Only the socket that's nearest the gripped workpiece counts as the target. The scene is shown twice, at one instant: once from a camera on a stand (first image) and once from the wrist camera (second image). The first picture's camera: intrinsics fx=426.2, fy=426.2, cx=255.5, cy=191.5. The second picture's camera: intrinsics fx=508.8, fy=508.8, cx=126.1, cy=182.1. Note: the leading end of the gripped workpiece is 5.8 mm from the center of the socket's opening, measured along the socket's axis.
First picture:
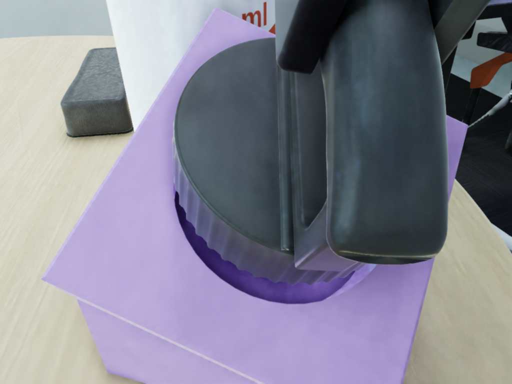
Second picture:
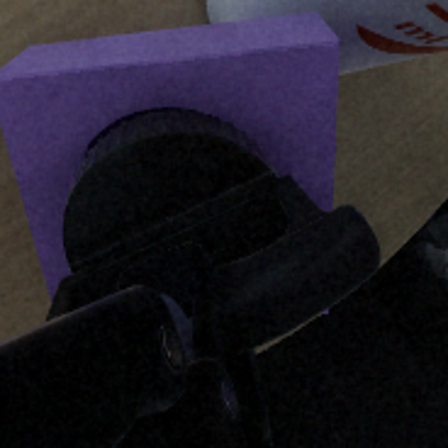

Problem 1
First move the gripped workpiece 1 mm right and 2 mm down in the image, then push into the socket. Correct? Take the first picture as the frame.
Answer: Not yet. Swing the gripped workpiece's back end 8° down in the image, pivoting on its leading end. Then make that move, and guide it straight in.
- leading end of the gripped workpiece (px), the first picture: (290, 172)
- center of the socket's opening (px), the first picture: (288, 187)
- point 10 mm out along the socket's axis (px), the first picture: (297, 174)
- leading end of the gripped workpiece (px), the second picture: (173, 208)
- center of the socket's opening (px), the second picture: (170, 204)
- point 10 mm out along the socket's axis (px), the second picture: (168, 220)
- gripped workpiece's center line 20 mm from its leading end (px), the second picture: (176, 240)
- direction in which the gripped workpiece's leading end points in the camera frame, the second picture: [0.05, -0.43, 0.90]
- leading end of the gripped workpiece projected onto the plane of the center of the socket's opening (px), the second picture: (175, 199)
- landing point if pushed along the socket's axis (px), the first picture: (285, 180)
